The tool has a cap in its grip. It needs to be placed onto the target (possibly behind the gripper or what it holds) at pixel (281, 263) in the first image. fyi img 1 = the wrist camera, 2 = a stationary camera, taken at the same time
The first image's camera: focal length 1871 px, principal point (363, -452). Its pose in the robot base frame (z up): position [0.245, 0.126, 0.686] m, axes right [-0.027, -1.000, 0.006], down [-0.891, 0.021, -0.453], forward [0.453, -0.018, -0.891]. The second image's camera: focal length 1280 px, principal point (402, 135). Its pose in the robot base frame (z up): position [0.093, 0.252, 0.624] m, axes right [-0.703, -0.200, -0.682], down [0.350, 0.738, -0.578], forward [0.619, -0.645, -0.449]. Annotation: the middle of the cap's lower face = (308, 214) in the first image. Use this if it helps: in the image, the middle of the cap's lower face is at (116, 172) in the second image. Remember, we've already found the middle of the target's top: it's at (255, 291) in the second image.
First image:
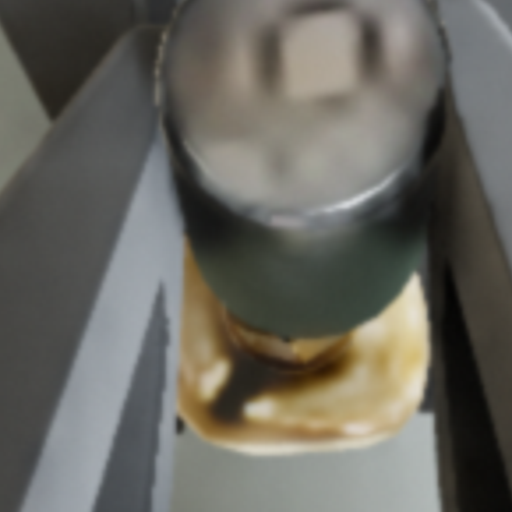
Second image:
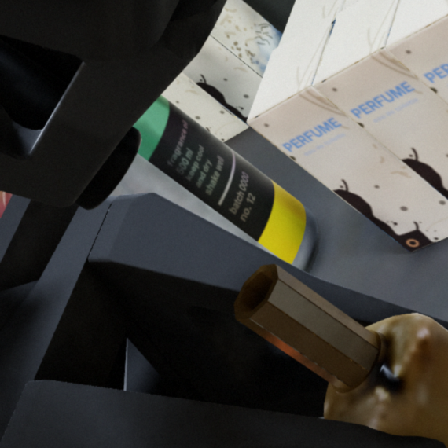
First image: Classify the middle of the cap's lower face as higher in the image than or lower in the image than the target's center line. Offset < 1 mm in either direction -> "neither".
neither
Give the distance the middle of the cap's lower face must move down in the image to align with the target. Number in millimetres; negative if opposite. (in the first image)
-1
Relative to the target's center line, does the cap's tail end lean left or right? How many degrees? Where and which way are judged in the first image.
Right, 0.7 deg
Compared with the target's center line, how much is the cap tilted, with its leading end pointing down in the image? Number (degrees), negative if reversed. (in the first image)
6.5
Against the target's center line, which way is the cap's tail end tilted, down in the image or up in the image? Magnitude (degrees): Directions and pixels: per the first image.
Up, 6.5 deg
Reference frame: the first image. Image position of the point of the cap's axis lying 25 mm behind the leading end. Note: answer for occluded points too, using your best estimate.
(305, 97)
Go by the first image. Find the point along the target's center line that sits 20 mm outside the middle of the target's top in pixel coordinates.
(271, 232)
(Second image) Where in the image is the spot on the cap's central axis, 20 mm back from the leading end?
(12, 105)
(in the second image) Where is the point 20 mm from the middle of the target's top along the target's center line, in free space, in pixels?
(169, 230)
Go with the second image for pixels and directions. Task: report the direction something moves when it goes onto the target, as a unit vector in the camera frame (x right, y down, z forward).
[0.68, 0.58, 0.45]
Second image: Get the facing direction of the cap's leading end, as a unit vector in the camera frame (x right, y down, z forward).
[0.75, 0.55, 0.37]
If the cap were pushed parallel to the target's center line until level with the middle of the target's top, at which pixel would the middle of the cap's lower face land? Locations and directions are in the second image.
(261, 277)
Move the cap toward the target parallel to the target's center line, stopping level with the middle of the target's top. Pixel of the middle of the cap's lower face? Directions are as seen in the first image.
(316, 270)
